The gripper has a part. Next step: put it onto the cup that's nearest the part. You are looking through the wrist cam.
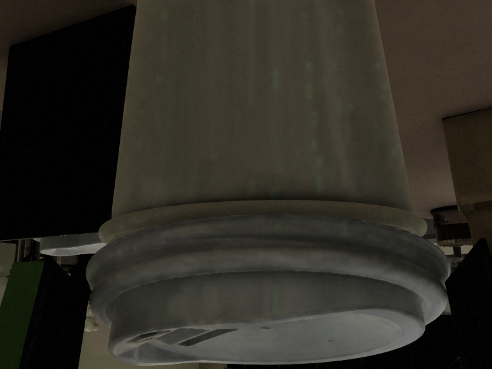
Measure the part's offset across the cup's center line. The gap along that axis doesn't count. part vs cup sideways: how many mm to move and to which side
0.7 mm, left

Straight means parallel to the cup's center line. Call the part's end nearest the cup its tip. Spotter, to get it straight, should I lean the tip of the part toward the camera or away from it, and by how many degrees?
Toward the camera, 16°

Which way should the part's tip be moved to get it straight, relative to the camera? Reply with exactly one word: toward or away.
toward

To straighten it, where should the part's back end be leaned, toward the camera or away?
It should be leaned away from the camera.
